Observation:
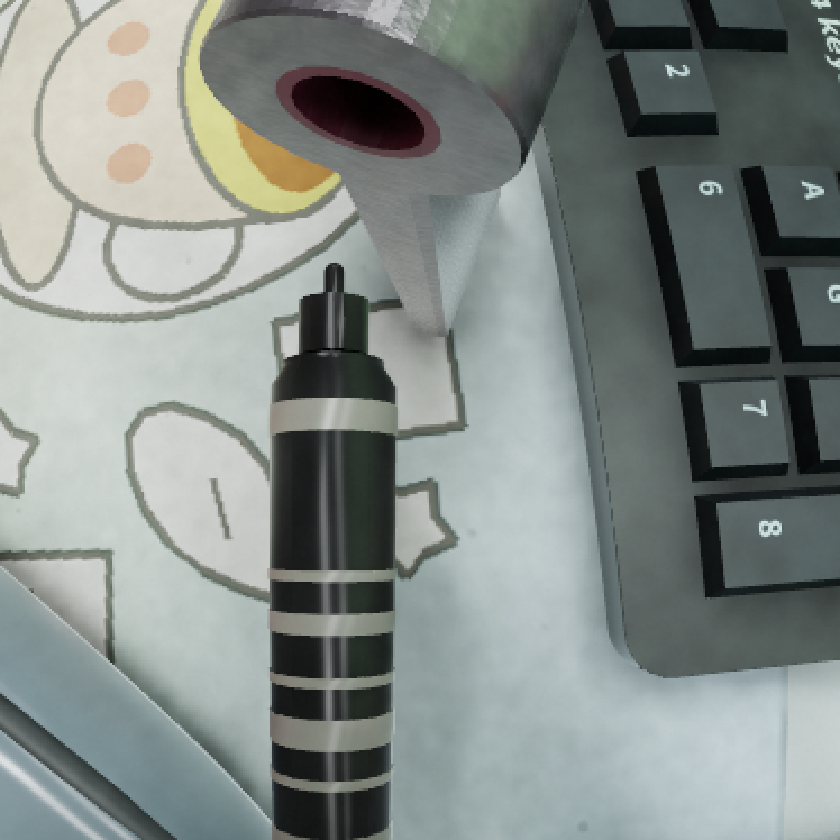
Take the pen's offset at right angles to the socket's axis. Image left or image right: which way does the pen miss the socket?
Image right
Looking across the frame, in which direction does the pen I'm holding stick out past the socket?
To the right.
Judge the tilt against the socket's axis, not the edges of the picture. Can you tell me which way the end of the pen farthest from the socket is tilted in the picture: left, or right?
Right
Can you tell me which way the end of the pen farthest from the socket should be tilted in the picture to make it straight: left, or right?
Left
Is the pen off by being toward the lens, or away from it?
Away from the lens, 7.4 mm.
